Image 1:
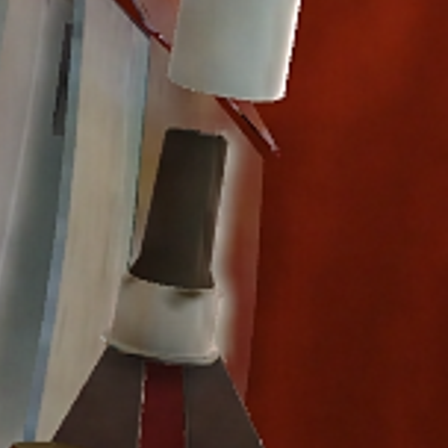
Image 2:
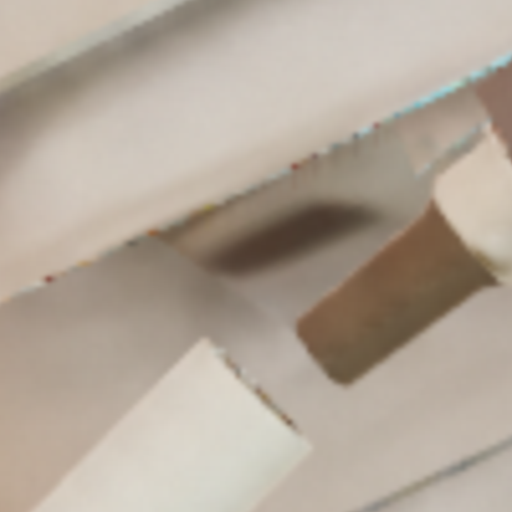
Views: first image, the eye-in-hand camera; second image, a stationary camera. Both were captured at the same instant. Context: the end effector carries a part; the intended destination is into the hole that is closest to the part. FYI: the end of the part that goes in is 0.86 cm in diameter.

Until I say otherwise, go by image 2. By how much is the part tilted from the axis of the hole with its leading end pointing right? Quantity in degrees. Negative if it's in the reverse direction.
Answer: -7.1

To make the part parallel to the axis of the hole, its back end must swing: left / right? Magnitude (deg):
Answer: 7.1° left

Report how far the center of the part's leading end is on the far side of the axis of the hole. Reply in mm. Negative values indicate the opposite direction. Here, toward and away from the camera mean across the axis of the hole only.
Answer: 1.8

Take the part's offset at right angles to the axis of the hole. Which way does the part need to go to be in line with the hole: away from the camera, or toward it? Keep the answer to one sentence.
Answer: It needs to go toward the camera.

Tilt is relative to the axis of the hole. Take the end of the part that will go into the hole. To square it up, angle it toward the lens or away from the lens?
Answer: Toward the lens
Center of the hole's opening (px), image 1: (224, 86)
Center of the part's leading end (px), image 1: (197, 132)
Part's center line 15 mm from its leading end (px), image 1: (177, 249)
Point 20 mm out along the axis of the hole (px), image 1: (199, 237)
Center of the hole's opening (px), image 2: (258, 392)
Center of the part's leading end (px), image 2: (317, 357)
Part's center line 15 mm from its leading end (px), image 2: (439, 261)
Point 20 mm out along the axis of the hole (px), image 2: (403, 244)
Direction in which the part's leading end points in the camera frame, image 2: [-0.78, 0.62, 0.12]
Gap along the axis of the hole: 6.4 mm
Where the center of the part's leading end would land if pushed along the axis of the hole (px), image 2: (271, 404)
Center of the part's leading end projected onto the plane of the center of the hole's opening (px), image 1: (205, 83)

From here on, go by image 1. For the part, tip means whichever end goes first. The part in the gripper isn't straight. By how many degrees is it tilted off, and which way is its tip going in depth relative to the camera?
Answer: 8.7°, tip away from the camera

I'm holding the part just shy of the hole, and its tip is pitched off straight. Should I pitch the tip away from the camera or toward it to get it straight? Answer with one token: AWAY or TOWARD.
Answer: TOWARD
